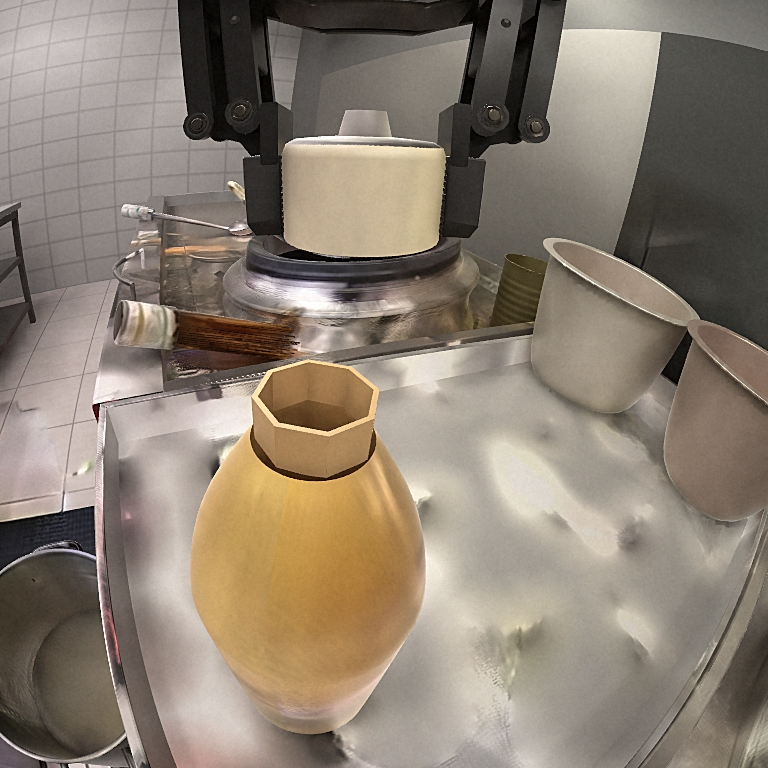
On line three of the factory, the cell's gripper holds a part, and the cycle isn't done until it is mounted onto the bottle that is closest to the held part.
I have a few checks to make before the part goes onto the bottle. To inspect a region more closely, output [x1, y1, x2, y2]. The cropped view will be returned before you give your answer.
[100, 60, 570, 530]
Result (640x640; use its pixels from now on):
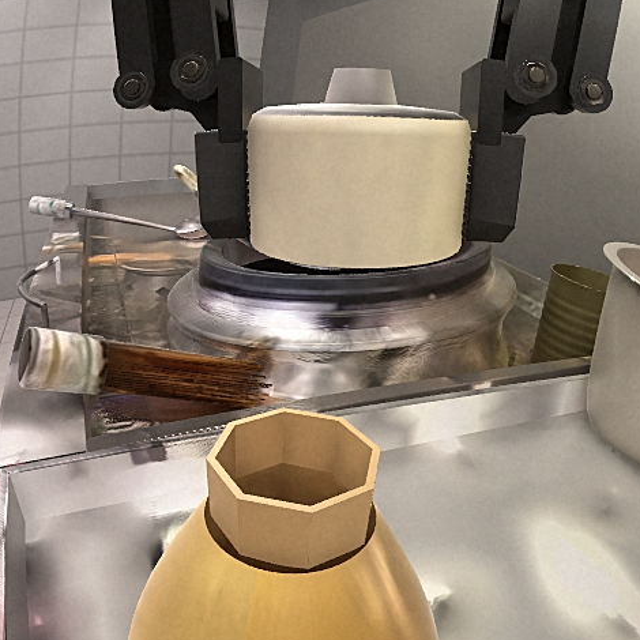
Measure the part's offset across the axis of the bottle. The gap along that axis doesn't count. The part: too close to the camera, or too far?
Too far
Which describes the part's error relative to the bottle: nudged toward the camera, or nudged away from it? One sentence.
It's nudged away from the camera.
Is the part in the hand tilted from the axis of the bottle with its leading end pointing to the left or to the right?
right
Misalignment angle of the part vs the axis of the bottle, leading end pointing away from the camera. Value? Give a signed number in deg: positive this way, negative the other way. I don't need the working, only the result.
4
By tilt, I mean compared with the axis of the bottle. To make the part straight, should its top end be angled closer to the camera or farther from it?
It should be angled farther from the camera.
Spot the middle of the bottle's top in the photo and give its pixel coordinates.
(295, 453)
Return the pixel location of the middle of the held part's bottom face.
(355, 242)
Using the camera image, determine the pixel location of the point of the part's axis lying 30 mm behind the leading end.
(362, 73)
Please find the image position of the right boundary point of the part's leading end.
(458, 246)
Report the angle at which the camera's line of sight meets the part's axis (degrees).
74°
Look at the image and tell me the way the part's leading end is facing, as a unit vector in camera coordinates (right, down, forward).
[-0.06, 0.79, 0.61]
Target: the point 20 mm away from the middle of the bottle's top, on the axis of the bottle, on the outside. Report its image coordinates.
(302, 349)
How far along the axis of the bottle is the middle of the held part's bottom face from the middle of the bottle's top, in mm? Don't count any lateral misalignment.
34 mm
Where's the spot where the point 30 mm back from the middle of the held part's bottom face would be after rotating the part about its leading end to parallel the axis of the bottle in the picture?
(379, 75)
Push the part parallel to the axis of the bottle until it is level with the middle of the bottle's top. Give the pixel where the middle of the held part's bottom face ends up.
(335, 407)
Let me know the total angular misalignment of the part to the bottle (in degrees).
6°
